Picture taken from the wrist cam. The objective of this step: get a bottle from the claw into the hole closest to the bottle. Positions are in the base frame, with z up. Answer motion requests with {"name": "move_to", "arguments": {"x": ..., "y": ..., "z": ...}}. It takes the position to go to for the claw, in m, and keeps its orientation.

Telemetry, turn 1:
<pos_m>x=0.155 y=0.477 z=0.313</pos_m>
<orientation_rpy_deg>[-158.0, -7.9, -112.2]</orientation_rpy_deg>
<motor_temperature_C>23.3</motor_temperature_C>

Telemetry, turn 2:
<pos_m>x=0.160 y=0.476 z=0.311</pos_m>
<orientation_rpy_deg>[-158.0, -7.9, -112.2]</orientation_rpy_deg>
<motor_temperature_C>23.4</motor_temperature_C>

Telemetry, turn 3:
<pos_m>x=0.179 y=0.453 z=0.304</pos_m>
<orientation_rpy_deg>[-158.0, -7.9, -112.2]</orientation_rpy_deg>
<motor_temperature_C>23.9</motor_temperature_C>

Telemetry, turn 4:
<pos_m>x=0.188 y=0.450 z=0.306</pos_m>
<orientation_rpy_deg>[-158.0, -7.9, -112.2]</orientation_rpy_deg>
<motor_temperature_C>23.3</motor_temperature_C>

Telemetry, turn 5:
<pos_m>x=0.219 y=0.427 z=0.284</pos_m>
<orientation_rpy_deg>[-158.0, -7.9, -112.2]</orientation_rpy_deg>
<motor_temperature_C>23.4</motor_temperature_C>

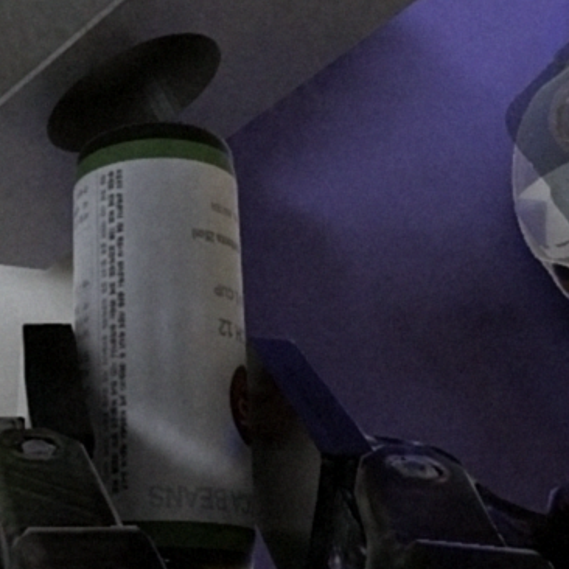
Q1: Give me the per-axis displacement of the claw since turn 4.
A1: x=0.031 y=-0.023 z=-0.022
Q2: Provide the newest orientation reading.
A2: [-158.0, -7.9, -112.2]
